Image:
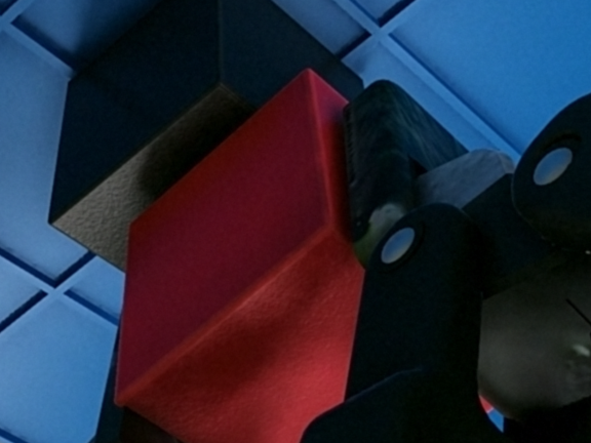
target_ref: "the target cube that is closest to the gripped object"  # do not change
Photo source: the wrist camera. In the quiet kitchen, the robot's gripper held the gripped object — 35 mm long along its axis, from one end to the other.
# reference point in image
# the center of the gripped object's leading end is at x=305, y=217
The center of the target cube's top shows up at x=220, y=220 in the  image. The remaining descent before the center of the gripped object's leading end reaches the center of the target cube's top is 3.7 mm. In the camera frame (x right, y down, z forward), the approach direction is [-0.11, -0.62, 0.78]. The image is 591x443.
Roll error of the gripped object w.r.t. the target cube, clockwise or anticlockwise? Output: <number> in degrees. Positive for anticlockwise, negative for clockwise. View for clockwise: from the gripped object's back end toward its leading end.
+1

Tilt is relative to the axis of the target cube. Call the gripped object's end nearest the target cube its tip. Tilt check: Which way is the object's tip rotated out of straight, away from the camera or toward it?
The tip is rotated 6° away from the camera.

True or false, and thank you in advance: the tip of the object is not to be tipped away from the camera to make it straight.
True

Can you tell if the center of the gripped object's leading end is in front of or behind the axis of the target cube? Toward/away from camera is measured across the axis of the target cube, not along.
in front

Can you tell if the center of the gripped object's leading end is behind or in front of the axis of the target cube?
in front

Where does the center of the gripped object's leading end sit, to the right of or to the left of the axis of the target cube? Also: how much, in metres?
right, 0.012 m

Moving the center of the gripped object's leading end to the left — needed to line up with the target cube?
yes

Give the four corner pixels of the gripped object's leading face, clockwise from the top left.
x=127, y=223, x=307, y=64, x=476, y=212, x=302, y=348

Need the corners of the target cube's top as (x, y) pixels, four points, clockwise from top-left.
x=43, y=224, x=219, y=79, x=391, y=216, x=222, y=338

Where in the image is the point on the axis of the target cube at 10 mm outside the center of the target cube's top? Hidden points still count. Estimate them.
x=221, y=269

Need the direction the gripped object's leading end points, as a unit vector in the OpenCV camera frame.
[-0.11, -0.54, 0.84]

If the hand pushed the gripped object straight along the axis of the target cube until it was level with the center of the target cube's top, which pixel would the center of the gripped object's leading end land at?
x=303, y=200

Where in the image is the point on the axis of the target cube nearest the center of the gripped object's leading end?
x=221, y=238
